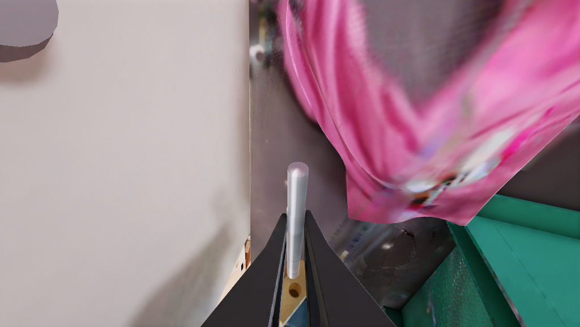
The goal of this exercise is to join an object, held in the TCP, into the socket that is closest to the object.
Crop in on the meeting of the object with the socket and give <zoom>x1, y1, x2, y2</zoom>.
<zoom>250, 220, 350, 320</zoom>
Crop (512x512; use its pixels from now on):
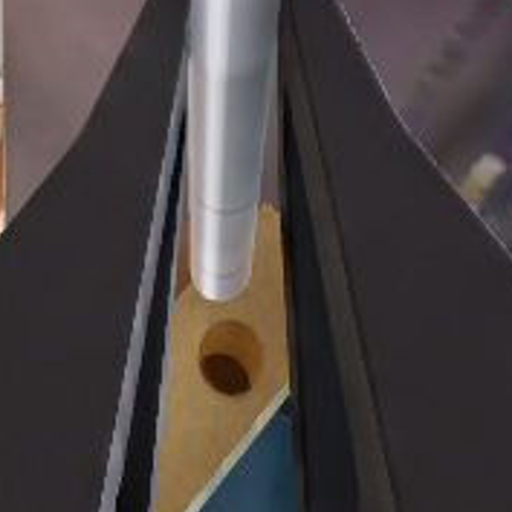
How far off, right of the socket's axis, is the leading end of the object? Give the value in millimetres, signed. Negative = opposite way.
-6.4
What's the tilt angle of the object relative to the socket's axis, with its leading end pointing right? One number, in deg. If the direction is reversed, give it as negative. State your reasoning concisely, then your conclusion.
Leading end at (220, 268)
50 mm back along its center line: (226, 151)
If it were straight, that would be at (250, 155)
The difference has a component of 24.4 px left
At about 6.87 px/mm, that's 24.4 / 6.87 = 3.6 mm
Its back end leans asin(3.6 / 50) = 4° that way, so its leading end points right
Answer: 4
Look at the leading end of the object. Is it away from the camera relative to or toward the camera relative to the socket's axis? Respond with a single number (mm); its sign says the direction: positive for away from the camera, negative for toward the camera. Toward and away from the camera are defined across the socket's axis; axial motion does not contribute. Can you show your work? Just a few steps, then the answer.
Leading end at (220, 268), socket at (231, 356)
Gap along the axis ≈ 15.6 mm
Pushed straight in, it lands at (213, 296)
Its miss has a component of 49.0 px away from the camera
Scale that way ≈ 5.85 px/mm
Offset = 49.0 / 5.85 = 8.4 mm
Answer: 8.4
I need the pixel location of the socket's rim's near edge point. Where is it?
(220, 393)
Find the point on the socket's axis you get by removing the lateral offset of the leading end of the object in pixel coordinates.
(239, 331)
